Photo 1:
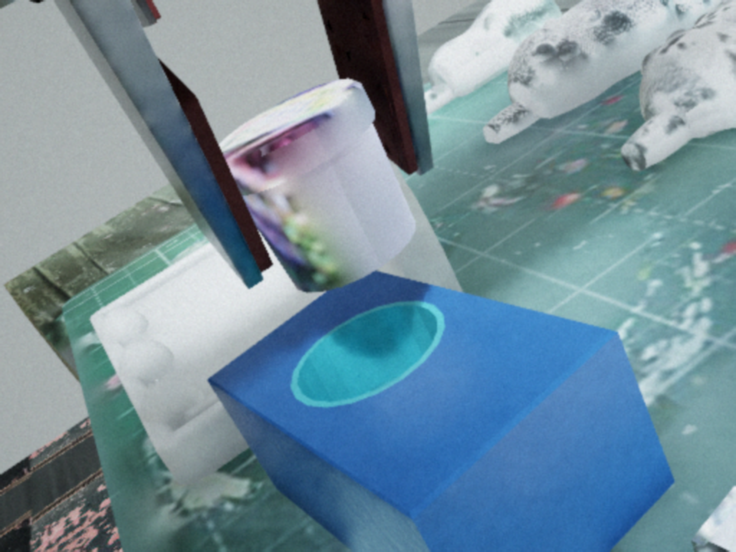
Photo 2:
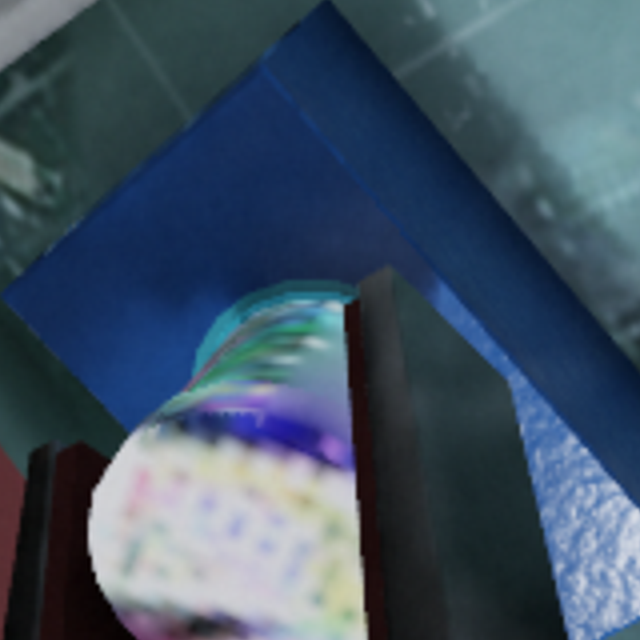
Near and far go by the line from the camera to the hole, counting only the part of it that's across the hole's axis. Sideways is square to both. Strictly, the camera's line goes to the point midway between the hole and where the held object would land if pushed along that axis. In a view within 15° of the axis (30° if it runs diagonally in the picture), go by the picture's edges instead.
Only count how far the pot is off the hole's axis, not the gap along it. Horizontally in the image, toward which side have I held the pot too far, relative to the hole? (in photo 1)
The right.
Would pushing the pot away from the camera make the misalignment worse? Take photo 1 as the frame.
Yes
